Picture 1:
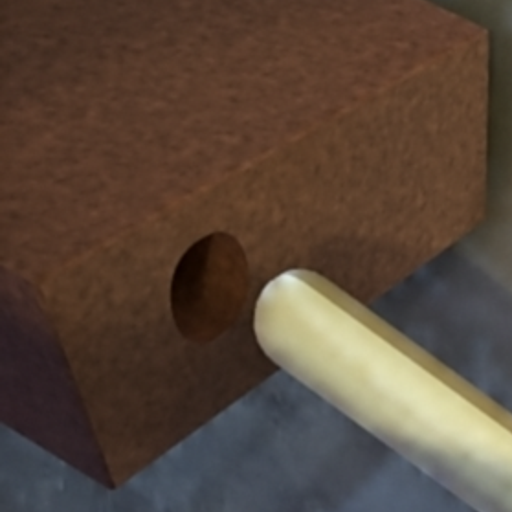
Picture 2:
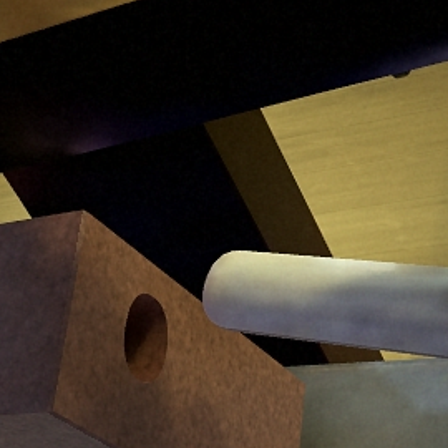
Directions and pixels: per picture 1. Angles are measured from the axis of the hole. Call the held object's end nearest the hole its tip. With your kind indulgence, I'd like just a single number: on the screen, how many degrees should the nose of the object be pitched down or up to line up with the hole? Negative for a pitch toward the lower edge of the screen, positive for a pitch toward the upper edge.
-6.0°
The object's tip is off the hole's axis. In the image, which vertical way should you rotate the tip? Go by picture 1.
Down
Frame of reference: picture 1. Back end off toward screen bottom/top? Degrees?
Toward screen bottom, 6.0°
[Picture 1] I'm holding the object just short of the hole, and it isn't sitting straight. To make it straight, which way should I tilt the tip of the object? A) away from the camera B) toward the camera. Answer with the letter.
A
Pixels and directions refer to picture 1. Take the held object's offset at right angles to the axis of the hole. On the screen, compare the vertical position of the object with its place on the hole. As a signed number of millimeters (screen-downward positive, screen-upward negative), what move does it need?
+2.1 mm
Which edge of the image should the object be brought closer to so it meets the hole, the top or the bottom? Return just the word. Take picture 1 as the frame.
bottom
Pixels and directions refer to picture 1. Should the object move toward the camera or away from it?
away
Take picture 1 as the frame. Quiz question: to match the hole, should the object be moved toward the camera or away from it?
Away from it
